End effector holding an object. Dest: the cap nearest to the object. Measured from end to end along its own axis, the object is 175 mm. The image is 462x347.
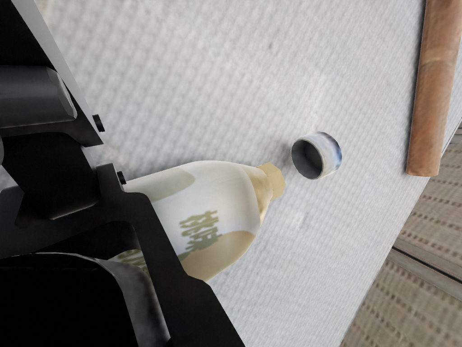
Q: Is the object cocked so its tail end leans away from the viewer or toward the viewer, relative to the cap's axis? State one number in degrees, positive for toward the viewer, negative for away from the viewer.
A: 15

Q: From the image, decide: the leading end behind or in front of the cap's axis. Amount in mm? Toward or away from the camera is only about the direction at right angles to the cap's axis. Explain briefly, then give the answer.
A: Leading end at [271, 179], cap at [305, 159]
Gap along the axis ≈ 25.7 mm
Pushed straight in, it lands at [296, 168]
Its miss has a component of 11.7 px away from the viewer
Scale that way ≈ 0.76 px/mm
Offset = 11.7 / 0.76 = 15.4 mm
So: Behind, 15.4 mm
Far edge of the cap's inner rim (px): [294, 164]
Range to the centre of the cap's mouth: 13.7 cm
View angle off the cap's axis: 53°
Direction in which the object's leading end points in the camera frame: [0.83, -0.31, 0.45]
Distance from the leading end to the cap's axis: 15.9 mm
